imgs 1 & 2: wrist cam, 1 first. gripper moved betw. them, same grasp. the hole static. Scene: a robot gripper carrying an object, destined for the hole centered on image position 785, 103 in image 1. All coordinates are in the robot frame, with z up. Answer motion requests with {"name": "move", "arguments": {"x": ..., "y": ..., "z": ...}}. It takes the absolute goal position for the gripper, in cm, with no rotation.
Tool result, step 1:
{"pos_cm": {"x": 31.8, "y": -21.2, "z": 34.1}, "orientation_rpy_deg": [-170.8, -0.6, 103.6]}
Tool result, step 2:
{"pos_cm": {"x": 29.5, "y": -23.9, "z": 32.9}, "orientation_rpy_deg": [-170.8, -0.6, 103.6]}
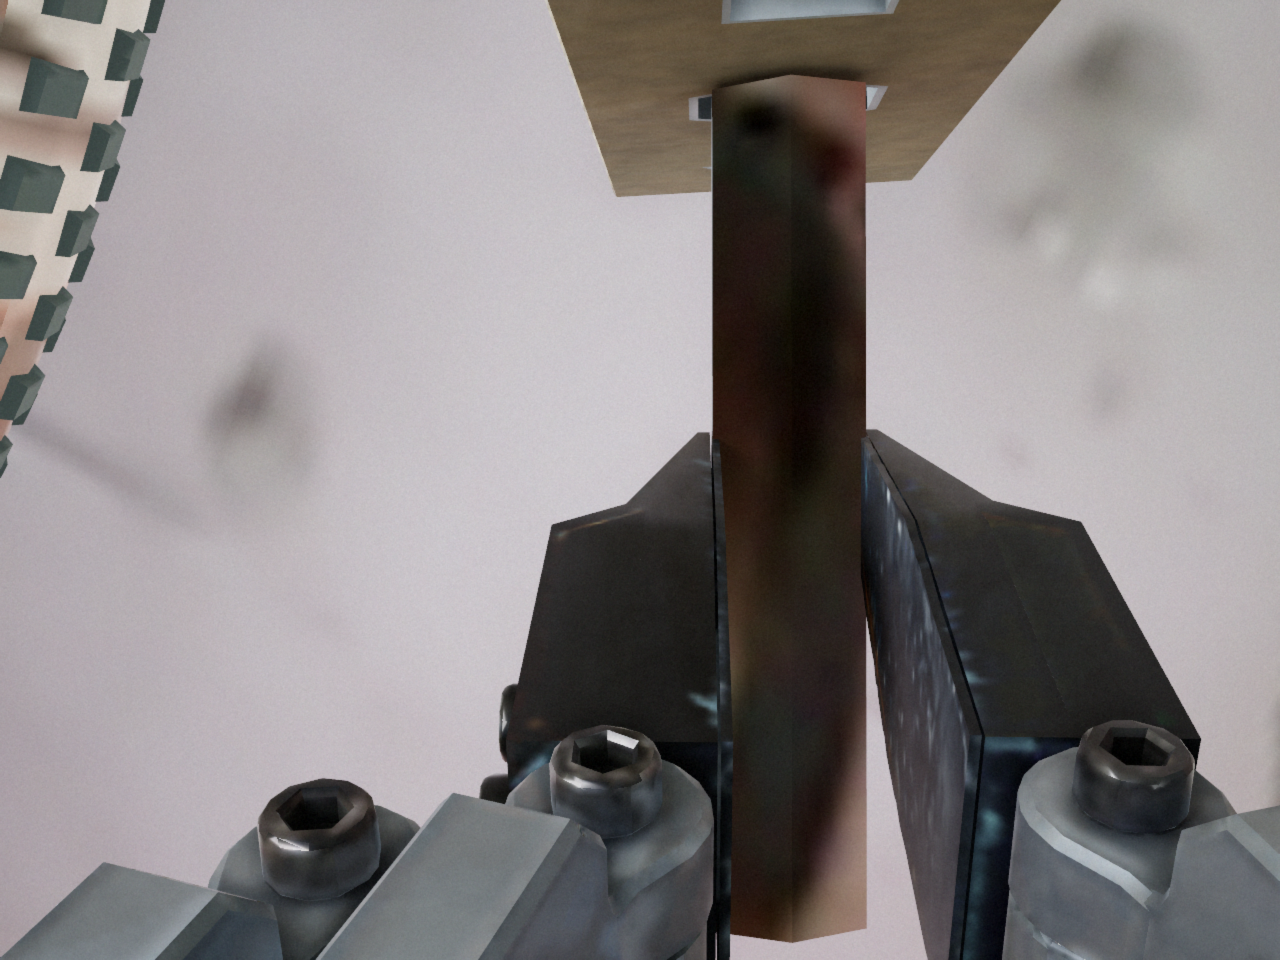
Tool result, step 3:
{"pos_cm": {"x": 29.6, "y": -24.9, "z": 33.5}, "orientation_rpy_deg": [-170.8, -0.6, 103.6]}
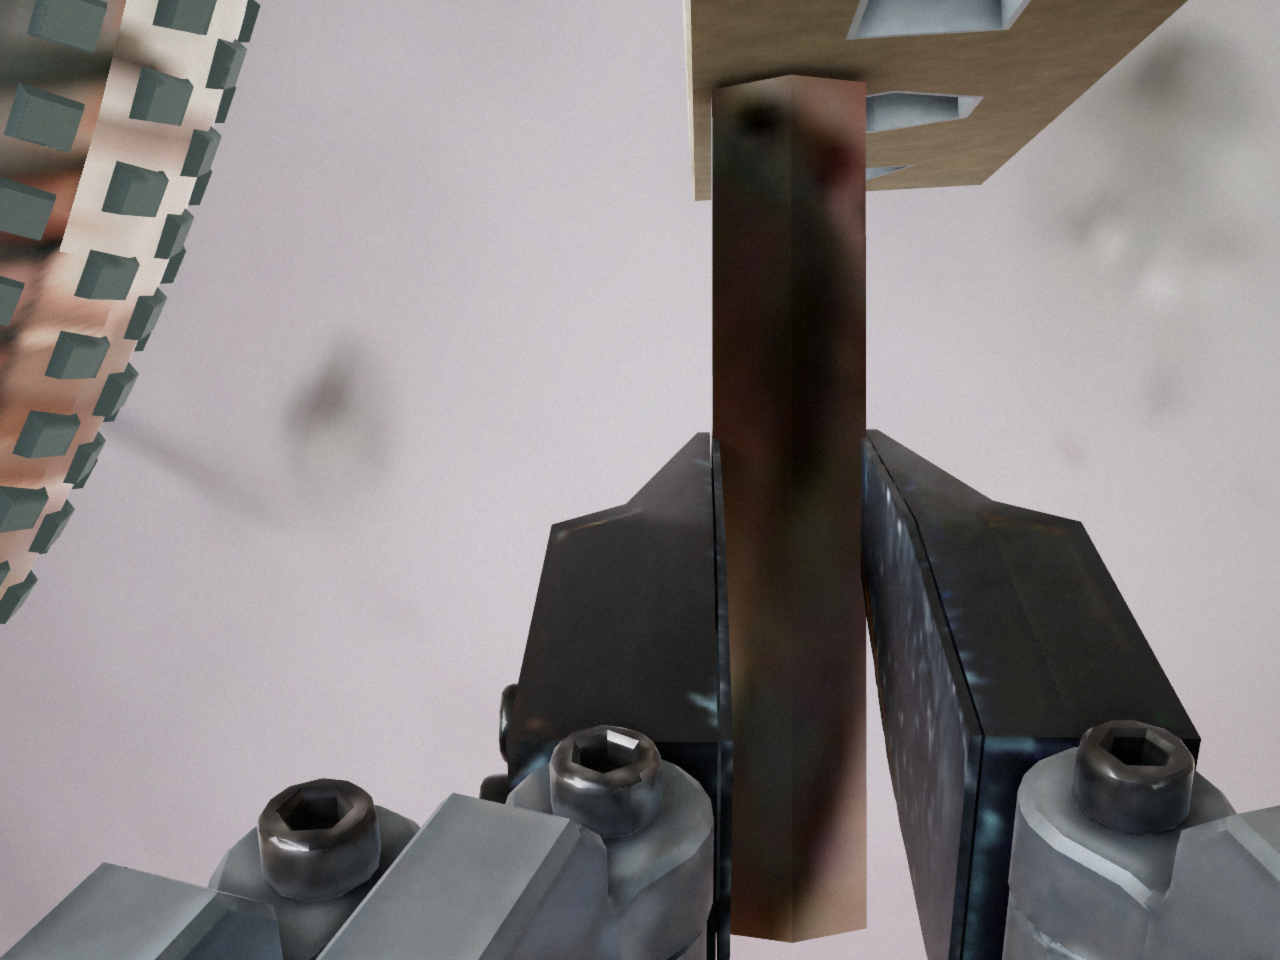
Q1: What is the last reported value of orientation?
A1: [-170.8, -0.6, 103.6]

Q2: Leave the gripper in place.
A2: {"name": "move", "arguments": {"x": 29.6, "y": -24.9, "z": 33.5}}

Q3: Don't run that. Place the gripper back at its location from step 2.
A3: {"name": "move", "arguments": {"x": 29.5, "y": -23.9, "z": 32.9}}
